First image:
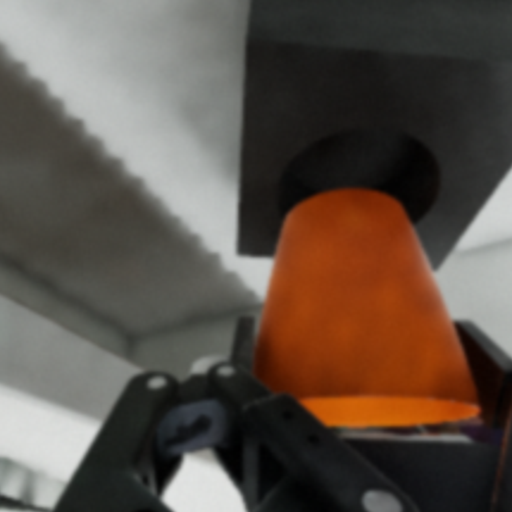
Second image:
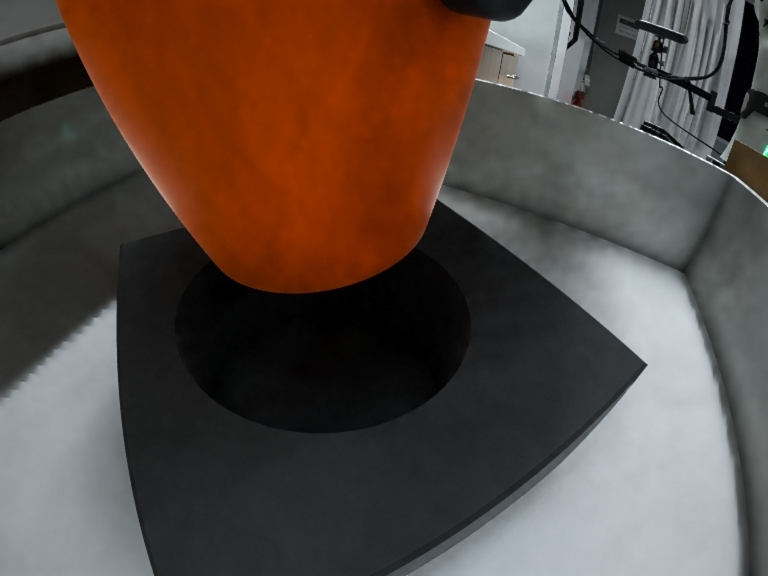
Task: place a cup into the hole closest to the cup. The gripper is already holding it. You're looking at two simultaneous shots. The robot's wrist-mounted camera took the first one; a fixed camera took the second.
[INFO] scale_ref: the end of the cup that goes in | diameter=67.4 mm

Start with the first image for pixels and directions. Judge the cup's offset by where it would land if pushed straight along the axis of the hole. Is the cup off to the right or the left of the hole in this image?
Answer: The left
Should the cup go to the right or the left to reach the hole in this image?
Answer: The right
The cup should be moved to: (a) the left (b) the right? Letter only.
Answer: b
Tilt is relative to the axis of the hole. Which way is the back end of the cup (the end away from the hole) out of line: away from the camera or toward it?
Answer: Away from the camera
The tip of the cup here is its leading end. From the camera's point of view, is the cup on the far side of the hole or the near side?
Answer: The near side
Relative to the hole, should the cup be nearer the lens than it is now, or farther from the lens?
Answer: Farther
